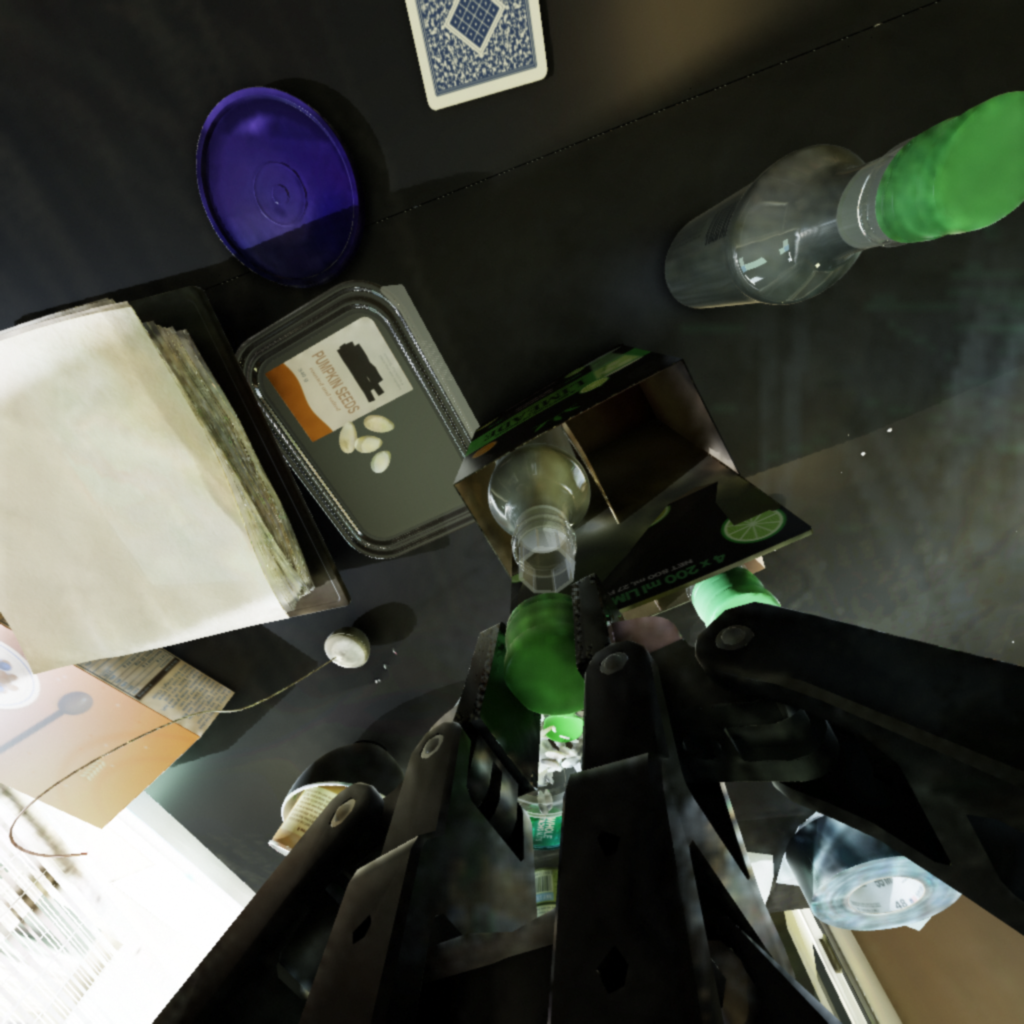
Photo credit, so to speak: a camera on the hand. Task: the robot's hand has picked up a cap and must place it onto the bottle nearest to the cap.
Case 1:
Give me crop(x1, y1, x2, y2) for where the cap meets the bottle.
crop(450, 530, 650, 730)
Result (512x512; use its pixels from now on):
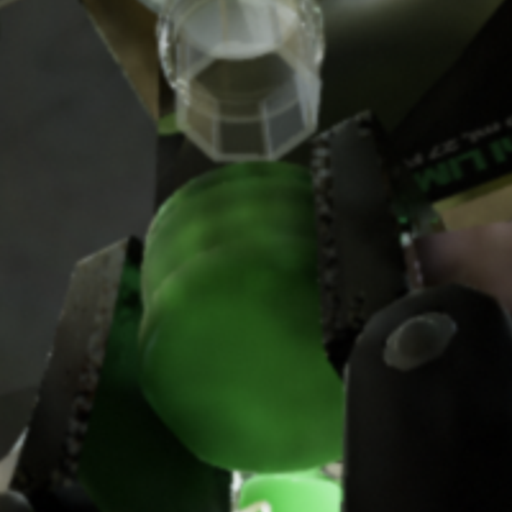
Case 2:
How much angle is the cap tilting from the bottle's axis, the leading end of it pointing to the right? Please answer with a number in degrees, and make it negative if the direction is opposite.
0
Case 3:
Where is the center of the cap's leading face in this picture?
[260, 257]
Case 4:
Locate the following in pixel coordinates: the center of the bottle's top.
[247, 104]
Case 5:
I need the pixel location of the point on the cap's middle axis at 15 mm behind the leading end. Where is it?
[272, 361]
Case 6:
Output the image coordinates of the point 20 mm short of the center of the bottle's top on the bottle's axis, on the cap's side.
[257, 198]
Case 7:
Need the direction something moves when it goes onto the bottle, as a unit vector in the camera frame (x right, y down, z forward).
[0.02, -0.42, 0.91]
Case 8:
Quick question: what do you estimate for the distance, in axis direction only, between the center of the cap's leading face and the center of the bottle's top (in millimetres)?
30.2 mm
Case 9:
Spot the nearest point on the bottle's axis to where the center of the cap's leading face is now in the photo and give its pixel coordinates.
[264, 257]
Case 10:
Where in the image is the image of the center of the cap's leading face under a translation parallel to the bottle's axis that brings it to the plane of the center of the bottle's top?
[244, 104]
